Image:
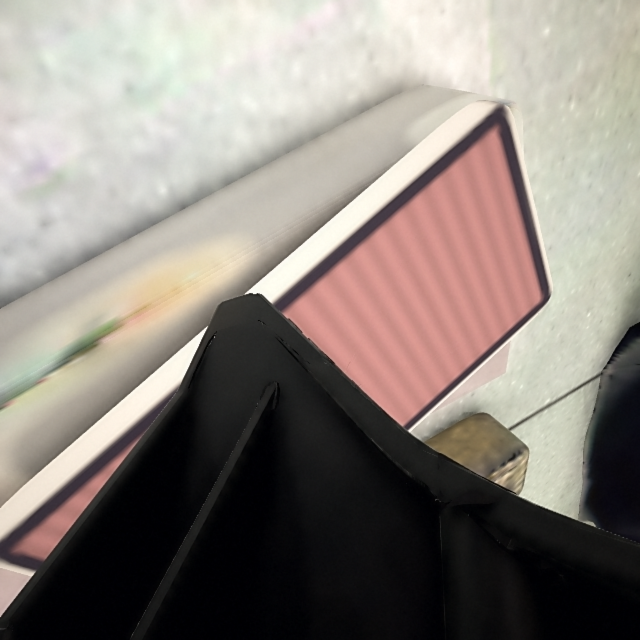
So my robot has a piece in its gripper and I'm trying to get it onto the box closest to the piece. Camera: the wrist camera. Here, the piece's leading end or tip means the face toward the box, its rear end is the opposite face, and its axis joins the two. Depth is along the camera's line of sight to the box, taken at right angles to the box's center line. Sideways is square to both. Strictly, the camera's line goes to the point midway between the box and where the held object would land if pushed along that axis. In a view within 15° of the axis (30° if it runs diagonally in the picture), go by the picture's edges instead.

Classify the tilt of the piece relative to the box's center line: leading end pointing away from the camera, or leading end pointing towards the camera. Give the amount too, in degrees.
Away, 1°
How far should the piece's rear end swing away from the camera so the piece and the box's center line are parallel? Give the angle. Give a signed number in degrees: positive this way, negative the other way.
1
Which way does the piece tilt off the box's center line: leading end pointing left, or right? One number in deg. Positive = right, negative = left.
0
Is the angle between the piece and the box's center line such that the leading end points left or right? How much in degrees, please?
0°
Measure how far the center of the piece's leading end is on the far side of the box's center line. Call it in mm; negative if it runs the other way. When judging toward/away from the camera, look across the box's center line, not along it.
3.5
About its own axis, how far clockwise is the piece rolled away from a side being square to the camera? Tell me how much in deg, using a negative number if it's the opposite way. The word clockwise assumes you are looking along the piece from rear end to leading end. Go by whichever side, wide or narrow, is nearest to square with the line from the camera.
-3
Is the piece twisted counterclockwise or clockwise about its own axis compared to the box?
Counterclockwise
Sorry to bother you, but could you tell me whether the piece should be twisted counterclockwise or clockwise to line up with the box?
Clockwise
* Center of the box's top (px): (301,362)
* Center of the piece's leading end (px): (316,384)
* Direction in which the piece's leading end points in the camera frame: [-0.47, -0.47, 0.75]
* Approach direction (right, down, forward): [-0.48, -0.48, 0.73]
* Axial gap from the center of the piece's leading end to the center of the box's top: 8.0 mm
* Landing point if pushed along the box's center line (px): (304,369)
